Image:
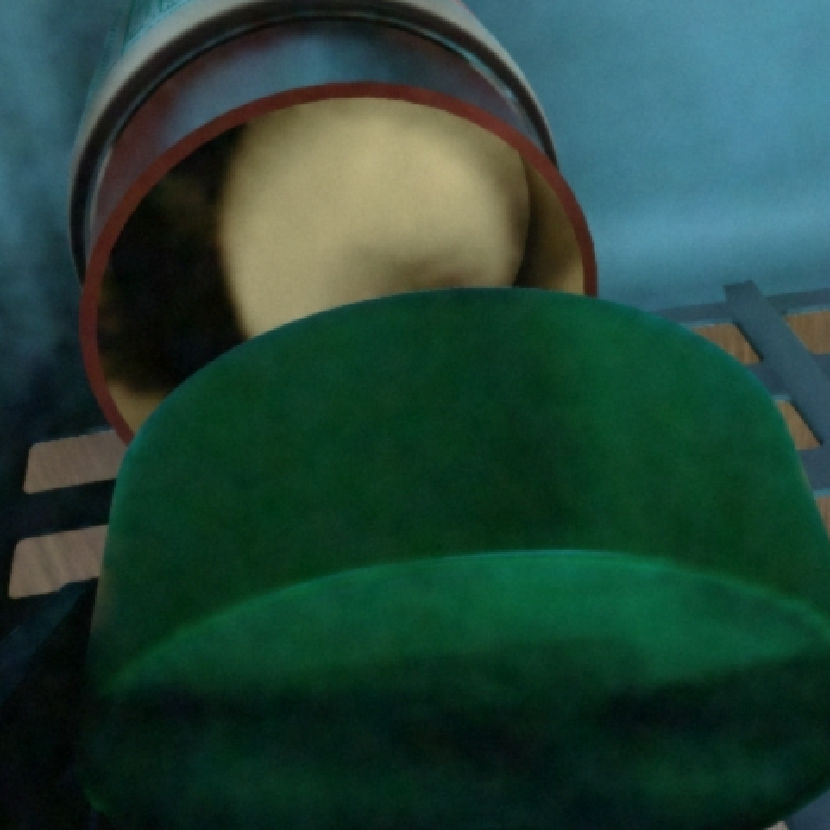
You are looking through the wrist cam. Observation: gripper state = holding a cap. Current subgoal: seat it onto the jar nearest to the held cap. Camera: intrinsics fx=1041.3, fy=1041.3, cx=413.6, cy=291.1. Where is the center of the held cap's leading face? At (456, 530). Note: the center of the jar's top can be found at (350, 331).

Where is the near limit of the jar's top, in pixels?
(277, 89)
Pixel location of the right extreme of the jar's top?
(598, 259)
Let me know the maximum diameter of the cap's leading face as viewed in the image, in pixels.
683
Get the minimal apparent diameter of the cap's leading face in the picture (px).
398
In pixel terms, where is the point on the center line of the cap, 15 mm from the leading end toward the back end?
(469, 672)
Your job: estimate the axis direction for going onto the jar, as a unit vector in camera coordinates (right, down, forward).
[-0.19, -0.50, 0.84]
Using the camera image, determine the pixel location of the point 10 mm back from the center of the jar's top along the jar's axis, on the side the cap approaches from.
(363, 381)
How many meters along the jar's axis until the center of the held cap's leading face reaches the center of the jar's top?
0.0241 m
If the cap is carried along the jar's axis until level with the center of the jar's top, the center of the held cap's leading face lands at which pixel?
(411, 390)
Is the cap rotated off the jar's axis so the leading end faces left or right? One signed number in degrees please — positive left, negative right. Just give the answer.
-10
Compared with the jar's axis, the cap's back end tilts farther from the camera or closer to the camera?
farther
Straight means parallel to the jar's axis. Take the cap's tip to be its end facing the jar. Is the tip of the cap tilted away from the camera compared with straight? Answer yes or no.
no
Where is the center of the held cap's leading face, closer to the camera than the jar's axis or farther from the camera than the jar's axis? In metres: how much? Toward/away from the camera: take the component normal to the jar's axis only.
0.0106 m farther
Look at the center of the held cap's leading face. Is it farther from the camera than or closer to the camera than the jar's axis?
farther
